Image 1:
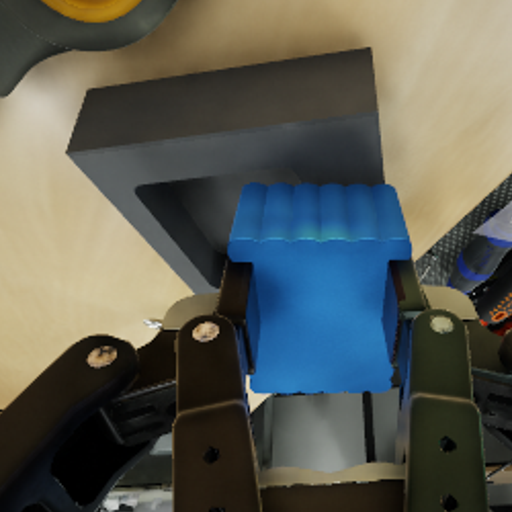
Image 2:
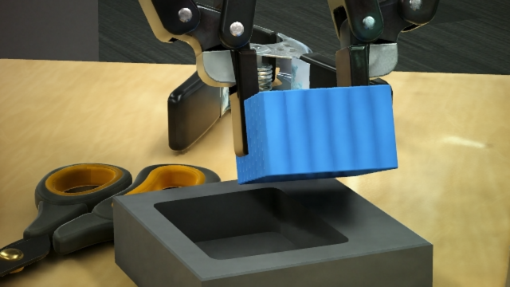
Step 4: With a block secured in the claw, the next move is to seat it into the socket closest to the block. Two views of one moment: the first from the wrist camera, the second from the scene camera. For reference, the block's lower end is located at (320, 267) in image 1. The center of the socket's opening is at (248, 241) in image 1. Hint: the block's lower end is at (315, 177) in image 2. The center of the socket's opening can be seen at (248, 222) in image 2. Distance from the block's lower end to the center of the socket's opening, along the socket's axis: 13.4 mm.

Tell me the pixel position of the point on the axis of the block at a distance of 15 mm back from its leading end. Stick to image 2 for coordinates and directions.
(312, 135)

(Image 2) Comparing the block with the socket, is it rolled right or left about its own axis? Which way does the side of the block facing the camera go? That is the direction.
left

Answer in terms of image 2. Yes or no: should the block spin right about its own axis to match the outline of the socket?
yes

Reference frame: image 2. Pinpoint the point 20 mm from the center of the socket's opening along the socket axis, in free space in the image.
(247, 168)

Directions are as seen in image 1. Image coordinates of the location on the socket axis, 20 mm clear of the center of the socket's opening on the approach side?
(244, 291)

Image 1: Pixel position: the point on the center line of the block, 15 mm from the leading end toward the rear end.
(322, 297)

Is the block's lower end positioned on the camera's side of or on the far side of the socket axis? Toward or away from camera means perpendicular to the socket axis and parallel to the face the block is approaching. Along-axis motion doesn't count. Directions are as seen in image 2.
far side

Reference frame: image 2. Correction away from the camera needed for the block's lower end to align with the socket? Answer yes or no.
no

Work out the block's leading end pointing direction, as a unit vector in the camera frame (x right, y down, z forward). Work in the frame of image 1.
[-0.07, -0.66, 0.75]

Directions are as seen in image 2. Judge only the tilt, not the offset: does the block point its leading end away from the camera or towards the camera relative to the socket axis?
towards

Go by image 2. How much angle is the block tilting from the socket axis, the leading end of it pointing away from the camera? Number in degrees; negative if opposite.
-20

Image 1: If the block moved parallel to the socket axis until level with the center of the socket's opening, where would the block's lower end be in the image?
(320, 234)

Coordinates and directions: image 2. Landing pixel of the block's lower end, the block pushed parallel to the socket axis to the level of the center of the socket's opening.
(315, 212)

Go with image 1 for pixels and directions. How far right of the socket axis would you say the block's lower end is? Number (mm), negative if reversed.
24.9

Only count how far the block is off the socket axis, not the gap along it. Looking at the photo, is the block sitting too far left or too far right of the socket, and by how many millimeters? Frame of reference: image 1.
Too far right, 24.9 mm

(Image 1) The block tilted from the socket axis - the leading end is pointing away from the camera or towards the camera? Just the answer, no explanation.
away

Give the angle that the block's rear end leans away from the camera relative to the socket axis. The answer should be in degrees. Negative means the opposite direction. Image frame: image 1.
-20
